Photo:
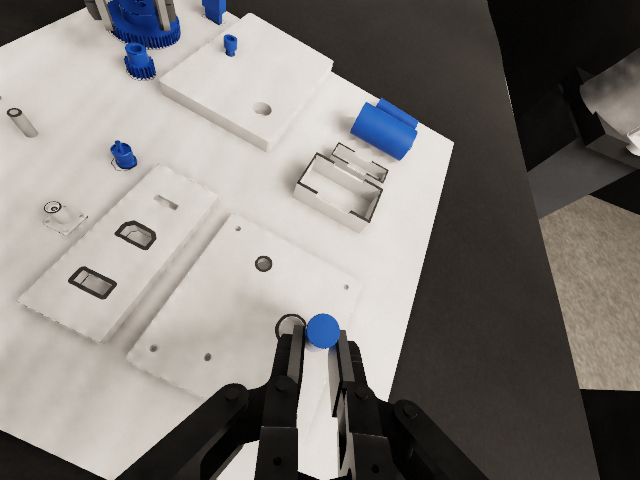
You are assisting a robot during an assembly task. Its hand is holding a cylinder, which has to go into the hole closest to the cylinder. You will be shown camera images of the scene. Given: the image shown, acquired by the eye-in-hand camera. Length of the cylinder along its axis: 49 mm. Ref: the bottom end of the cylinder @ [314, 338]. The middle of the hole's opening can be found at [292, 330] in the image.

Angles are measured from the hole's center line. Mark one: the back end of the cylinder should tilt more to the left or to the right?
right
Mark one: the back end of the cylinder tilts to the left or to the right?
left
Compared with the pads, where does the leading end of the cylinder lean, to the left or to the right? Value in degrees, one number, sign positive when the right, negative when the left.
0.4
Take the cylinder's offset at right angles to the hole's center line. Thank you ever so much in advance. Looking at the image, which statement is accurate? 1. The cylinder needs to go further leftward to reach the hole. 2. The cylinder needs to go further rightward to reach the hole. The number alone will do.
1
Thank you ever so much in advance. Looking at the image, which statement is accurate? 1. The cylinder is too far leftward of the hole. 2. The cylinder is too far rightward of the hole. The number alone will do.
2
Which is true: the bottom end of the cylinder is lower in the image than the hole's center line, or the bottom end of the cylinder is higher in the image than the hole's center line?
Lower
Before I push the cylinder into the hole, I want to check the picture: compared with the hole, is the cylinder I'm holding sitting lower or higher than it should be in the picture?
lower
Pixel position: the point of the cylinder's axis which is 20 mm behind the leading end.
[317, 335]
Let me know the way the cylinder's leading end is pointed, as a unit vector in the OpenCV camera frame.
[-0.10, 0.40, 0.91]
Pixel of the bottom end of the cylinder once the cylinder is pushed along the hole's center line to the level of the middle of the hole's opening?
[310, 340]
